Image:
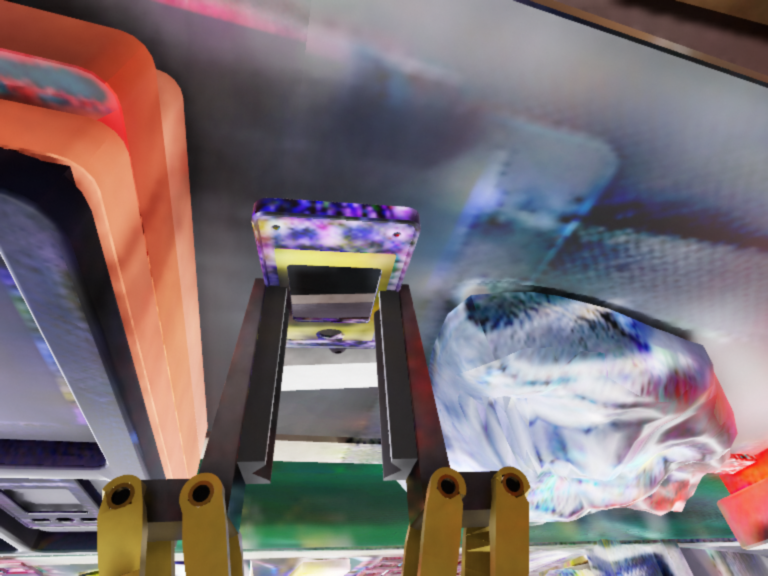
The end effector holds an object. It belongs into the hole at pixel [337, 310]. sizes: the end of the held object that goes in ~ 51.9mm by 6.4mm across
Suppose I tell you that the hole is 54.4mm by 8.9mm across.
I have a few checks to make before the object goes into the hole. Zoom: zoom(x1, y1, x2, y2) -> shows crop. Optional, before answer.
zoom(180, 170, 470, 460)
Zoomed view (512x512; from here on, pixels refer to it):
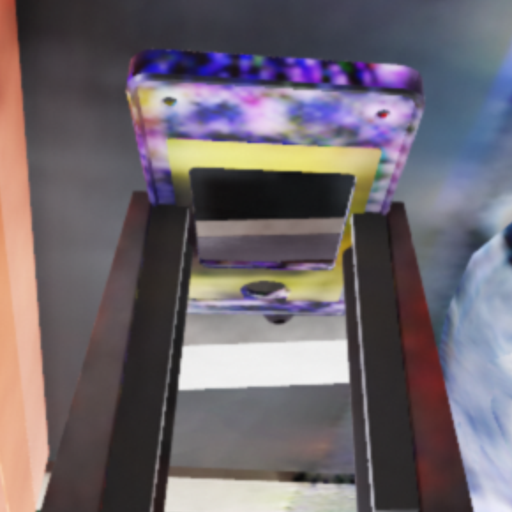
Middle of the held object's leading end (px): (264, 305)
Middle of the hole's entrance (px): (278, 248)
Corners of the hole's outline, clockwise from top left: (190, 237), (364, 233), (366, 258), (188, 263)
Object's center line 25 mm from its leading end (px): (266, 268)
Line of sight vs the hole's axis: 28°
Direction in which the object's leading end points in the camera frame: [-0.14, 0.50, 0.85]
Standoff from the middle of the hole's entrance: 1.7 mm
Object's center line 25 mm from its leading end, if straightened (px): (259, 266)

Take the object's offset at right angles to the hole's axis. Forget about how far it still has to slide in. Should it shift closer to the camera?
No

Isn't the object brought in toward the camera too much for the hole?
Yes

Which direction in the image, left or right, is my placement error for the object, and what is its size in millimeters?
Left, 5.8 mm

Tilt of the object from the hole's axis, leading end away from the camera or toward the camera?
Away

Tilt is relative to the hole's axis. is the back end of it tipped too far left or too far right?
right

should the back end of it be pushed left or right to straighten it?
left
